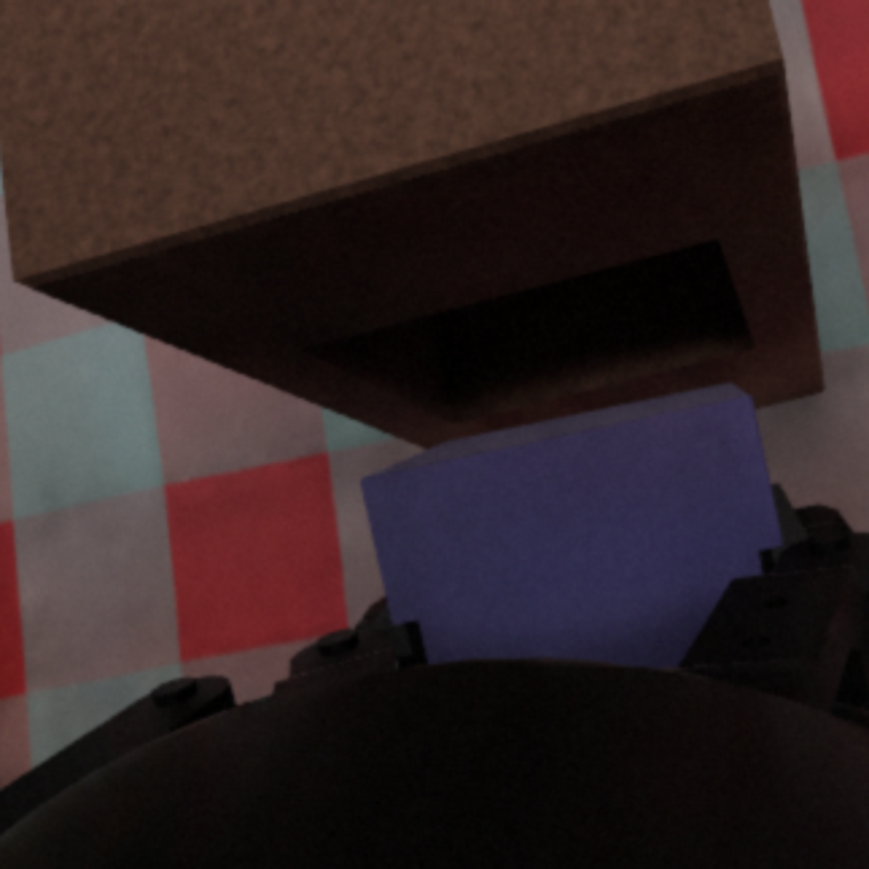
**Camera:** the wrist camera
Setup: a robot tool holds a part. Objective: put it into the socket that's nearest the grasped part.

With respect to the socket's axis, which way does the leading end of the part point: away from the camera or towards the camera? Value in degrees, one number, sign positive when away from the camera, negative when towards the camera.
-15
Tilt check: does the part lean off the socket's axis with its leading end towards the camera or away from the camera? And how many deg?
15° towards
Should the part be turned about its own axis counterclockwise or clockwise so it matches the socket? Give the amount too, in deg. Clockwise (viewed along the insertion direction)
5° counterclockwise
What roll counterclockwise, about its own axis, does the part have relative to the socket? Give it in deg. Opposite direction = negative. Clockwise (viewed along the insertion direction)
-5
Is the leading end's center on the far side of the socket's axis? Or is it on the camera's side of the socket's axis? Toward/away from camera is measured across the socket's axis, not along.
far side
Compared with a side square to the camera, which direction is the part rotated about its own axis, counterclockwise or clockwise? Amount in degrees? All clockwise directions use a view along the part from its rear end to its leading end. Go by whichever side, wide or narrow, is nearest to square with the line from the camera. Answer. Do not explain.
6° counterclockwise
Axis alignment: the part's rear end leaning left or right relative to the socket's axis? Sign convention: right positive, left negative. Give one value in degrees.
1
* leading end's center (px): x=572, y=420
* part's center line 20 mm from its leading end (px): x=601, y=552
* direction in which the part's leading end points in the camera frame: [-0.21, -0.98, -0.06]
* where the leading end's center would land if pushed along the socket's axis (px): x=559, y=356
